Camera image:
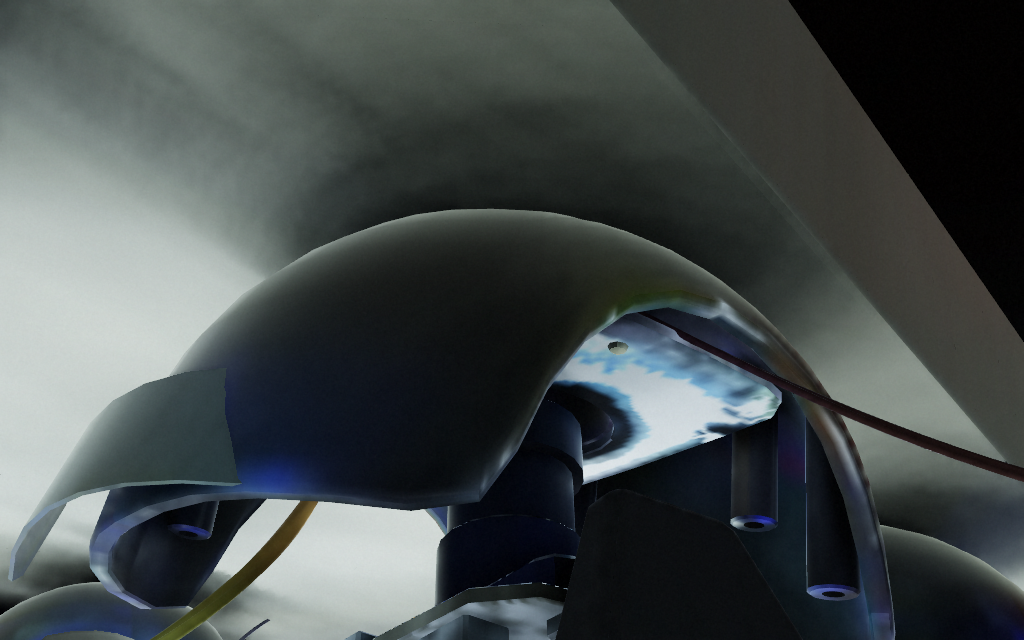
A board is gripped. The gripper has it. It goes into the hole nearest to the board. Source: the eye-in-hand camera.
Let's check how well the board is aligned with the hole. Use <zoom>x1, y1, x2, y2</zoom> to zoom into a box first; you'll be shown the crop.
<zoom>180, 90, 730, 640</zoom>
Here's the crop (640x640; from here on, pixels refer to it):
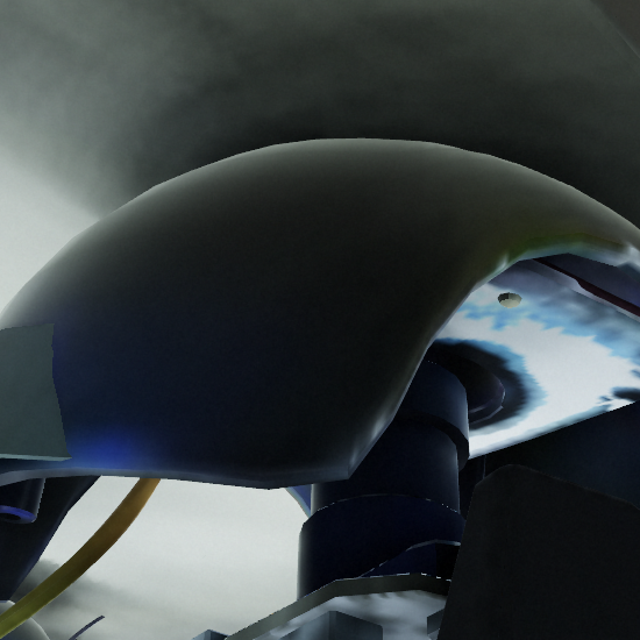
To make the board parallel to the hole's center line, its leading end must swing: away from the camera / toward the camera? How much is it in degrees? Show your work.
If it were straight, the board would be seen about 68° from end-on
It's seen about 57° from end-on
Its back end leans 68 - 57 = 11° toward the camera, so its leading end points away from the camera
Answer: 11 degrees toward
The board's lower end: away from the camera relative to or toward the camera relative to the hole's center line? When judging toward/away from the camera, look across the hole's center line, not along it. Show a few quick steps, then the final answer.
Leading end at (384, 397), hole at (388, 388)
Gap along the axis ≈ 3.3 mm
Pushed straight in, it lands at (388, 366)
Its miss has a component of 21.5 px toward the camera
Scale that way ≈ 3.84 px/mm
Offset = 21.5 / 3.84 = 5.6 mm
Answer: toward
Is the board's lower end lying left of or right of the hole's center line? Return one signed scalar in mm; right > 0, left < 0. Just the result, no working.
-0.3
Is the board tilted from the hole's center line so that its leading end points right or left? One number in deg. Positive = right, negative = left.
-6
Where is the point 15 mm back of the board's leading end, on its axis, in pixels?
(385, 535)
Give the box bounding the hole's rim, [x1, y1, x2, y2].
[274, 338, 503, 430]
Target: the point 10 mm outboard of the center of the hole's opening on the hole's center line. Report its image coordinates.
(378, 480)
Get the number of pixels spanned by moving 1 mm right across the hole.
9.7
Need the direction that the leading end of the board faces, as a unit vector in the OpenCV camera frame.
[-0.01, -0.78, 0.63]
